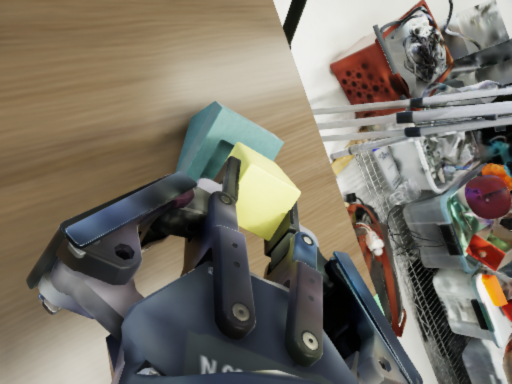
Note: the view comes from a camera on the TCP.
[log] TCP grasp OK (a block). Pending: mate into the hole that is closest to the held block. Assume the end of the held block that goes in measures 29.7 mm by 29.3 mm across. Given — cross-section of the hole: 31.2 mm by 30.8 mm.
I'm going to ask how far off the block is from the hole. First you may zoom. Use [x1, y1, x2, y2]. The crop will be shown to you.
[160, 100, 320, 260]
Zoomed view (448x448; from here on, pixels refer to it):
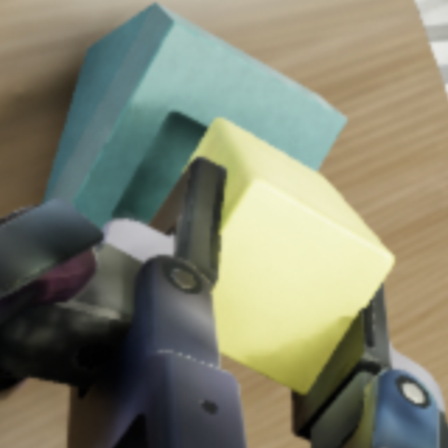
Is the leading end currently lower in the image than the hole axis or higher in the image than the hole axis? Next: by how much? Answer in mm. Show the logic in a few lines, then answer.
Leading end at (239, 204), hole at (194, 192)
Gap along the axis ≈ 25.2 mm
Pushed straight in, it lands at (215, 170)
Its miss has a component of 19.8 px up in the image
Scale that way ≈ 3.93 px/mm
Offset = 19.8 / 3.93 = 5.0 mm
Answer: 5.0 mm higher
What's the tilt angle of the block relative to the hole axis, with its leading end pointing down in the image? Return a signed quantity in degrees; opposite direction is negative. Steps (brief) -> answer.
Leading end at (239, 204)
50 mm back along its center line: (273, 274)
If it were straight, that would be at (300, 294)
The difference has a component of 21.1 px up in the image
At about 5.12 px/mm, that's 21.1 / 5.12 = 4.1 mm
Its rear end leans asin(4.1 / 50) = 5° that way, so its leading end points down in the image
Answer: 5
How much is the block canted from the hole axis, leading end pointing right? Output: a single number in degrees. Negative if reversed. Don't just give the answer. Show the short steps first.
Leading end at (239, 204)
50 mm back along its center line: (273, 274)
If it were straight, that would be at (300, 294)
The difference has a component of 27.4 px left
At about 5.42 px/mm, that's 27.4 / 5.42 = 5.1 mm
Its rear end leans asin(5.1 / 50) = 6° that way, so its leading end points right
Answer: 6
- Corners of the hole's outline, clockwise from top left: (171, 107), (279, 165), (216, 271), (108, 220)
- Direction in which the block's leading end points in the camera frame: [-0.15, -0.30, 0.94]
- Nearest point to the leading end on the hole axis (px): (215, 227)
